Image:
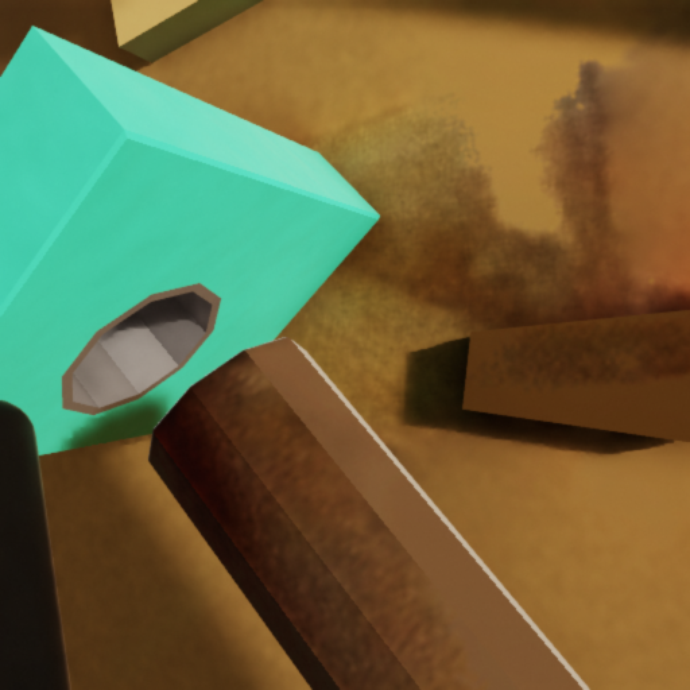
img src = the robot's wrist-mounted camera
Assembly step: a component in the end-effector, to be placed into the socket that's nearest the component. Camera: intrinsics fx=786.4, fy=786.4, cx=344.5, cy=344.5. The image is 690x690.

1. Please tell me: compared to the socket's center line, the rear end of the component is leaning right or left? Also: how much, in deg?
Left, 1.3°

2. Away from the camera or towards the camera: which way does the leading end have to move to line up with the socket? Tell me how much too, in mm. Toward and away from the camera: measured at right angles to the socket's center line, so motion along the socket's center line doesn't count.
Away, 21 mm

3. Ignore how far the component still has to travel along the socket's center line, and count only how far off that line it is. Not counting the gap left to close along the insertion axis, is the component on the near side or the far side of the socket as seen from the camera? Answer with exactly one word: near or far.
near
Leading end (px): (226, 400)
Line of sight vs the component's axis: 70.5°
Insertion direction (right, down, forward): [-0.64, -0.71, 0.28]
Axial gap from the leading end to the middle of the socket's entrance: 28 mm
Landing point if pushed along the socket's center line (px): (142, 296)
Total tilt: 1.4°
